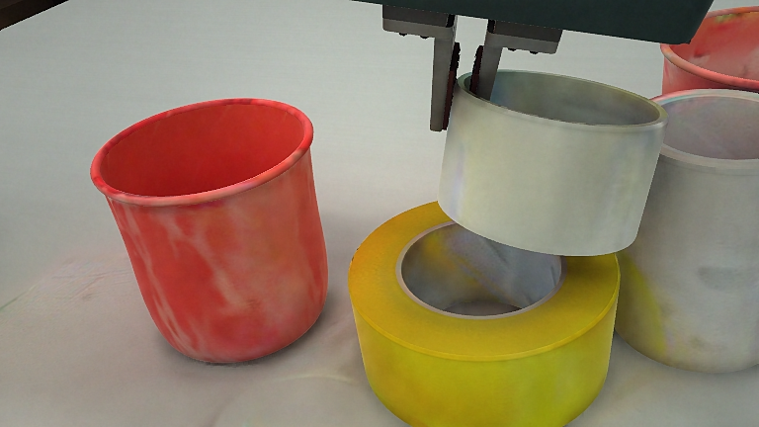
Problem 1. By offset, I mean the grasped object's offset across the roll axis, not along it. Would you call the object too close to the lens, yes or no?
Yes
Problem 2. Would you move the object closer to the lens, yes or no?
No
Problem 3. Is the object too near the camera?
Yes
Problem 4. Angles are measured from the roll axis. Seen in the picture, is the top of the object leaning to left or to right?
right
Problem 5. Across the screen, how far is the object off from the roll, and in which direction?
26.4 mm to the right
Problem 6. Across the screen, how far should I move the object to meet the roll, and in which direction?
26.4 mm to the left
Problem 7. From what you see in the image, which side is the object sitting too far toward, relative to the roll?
The right
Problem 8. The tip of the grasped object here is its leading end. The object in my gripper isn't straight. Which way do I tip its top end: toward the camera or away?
Toward the camera.
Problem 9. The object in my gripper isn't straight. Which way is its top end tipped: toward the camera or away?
Away from the camera.
